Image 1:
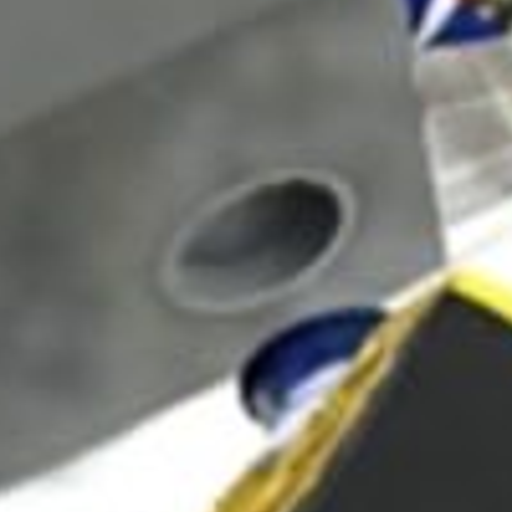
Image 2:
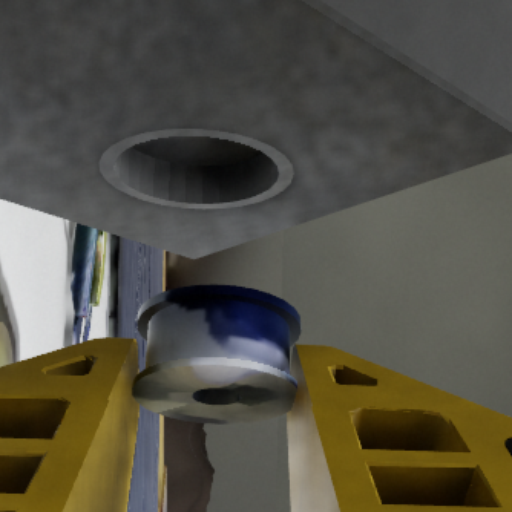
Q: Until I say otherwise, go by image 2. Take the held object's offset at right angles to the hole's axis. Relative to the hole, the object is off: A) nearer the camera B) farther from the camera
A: A
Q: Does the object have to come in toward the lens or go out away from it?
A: out
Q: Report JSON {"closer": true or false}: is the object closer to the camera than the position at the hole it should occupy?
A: {"closer": true}
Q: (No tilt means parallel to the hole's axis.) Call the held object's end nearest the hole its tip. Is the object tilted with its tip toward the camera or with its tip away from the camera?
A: It's tilted 10° with its tip away from the camera.
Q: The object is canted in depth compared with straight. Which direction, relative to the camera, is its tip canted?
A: Away from the camera
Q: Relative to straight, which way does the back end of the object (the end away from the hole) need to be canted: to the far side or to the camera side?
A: Far side
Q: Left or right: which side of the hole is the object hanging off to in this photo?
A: right
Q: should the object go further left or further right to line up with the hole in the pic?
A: further left
